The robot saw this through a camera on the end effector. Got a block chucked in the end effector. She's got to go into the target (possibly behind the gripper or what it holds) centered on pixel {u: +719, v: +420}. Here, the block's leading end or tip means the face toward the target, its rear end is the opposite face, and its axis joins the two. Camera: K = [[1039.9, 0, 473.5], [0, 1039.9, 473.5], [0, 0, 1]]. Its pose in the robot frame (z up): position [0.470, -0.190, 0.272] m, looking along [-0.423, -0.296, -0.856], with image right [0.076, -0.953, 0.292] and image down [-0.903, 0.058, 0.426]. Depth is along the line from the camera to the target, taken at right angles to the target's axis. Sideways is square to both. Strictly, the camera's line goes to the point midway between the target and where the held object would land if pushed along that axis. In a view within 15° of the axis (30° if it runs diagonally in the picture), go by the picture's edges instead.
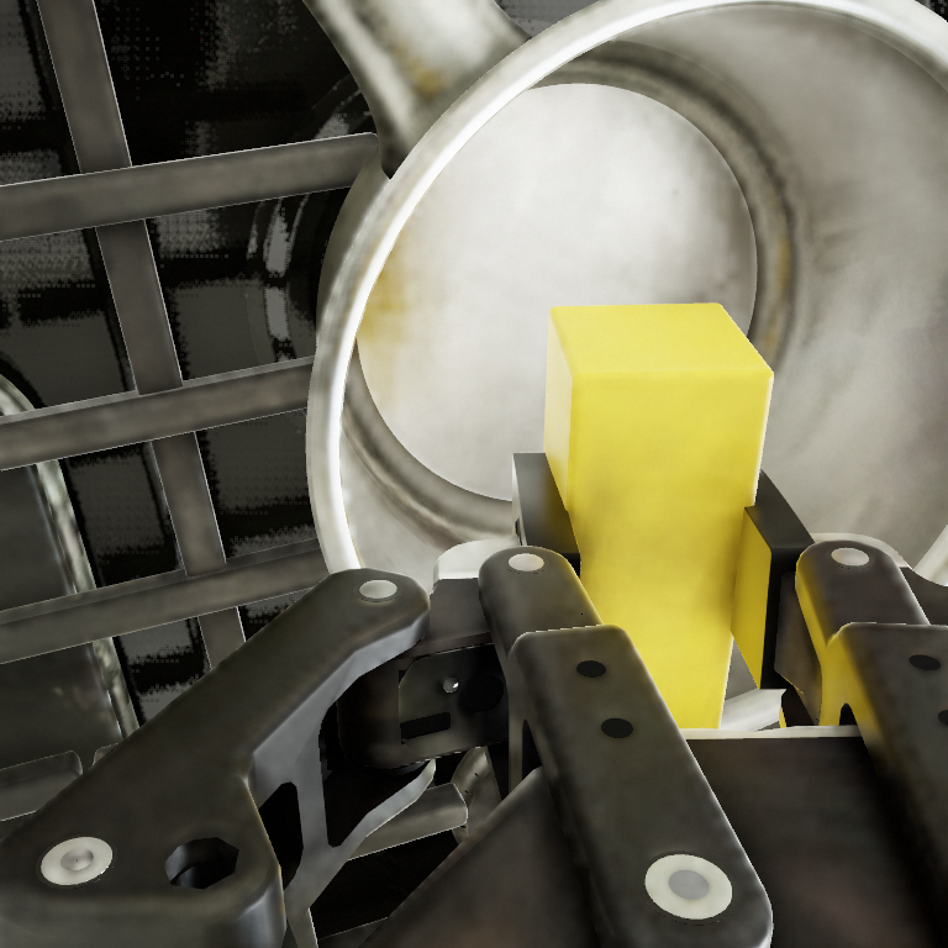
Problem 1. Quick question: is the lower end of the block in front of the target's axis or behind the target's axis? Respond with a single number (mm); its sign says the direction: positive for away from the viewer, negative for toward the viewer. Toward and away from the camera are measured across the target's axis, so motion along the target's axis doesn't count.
-12.0
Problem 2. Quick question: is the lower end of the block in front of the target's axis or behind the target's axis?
in front
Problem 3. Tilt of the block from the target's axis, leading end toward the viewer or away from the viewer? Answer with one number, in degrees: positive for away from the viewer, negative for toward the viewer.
7.9
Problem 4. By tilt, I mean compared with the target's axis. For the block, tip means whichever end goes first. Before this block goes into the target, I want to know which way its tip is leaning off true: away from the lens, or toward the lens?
Away from the lens
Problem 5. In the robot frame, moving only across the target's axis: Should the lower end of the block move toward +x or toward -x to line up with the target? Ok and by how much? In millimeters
11.1 mm +x
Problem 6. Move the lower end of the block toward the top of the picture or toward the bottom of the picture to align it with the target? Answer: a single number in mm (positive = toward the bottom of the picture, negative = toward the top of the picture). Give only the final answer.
-24.5
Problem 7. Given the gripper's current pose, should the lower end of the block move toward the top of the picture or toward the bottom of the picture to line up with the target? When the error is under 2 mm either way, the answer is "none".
up
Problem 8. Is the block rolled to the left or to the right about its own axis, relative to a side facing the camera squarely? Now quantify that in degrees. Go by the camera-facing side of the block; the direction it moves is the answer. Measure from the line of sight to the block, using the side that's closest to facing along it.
20.1° right
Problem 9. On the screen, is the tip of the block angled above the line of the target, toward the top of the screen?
Yes
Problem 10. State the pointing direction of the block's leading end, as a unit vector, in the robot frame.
[0.06, -0.23, -0.97]
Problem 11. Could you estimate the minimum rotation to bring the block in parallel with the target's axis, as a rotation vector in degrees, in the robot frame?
[13, 4, 0]
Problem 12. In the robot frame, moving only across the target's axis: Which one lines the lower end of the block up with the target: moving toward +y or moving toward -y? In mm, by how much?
25.0 mm -y
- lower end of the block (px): (618, 514)
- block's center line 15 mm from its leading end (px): (634, 562)
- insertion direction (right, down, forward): [-0.29, -0.43, 0.86]
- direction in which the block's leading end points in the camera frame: [-0.06, -0.48, 0.87]
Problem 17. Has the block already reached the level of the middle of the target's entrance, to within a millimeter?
no
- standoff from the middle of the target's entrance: 13.1 mm
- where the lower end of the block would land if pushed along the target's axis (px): (588, 481)
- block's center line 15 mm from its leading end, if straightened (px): (656, 556)
